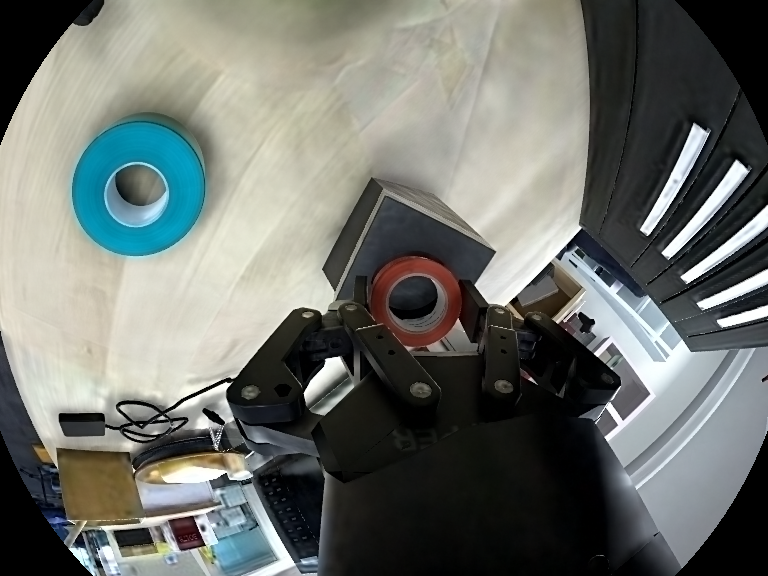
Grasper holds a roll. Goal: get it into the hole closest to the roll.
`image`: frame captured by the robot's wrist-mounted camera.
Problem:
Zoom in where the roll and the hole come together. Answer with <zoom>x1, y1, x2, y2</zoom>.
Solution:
<zoom>330, 210, 470, 350</zoom>
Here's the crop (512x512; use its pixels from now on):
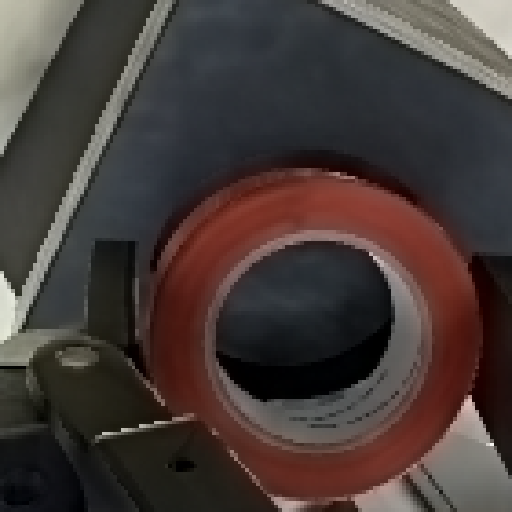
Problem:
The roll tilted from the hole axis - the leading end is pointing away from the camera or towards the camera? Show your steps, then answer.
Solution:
Leading end at (300, 317)
10 mm back along its center line: (309, 330)
If it were straight, that would be at (308, 349)
The difference has a component of 16.8 px towards the camera
At about 5.06 px/mm, that's 16.8 / 5.06 = 3.3 mm
Its tail end leans asin(3.3 / 10) = 19° that way, so its leading end points away from the camera
So: Away
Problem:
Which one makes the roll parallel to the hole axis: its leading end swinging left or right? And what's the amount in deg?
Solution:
5 degrees right
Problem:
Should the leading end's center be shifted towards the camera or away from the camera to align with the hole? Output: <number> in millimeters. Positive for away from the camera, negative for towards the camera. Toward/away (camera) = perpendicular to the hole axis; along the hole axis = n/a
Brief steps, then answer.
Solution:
Leading end at (300, 317), hole at (296, 281)
Gap along the axis ≈ 13.9 mm
Pushed straight in, it lands at (291, 277)
Its miss has a component of 5.1 px towards the camera
Scale that way ≈ 4.67 px/mm
Offset = 5.1 / 4.67 = 1.1 mm
So: 1.1
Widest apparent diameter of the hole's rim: 291 px
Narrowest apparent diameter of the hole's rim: 248 px
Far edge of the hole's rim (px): (324, 395)
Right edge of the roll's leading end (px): (444, 277)
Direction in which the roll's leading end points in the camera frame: [-0.05, -0.17, 0.98]
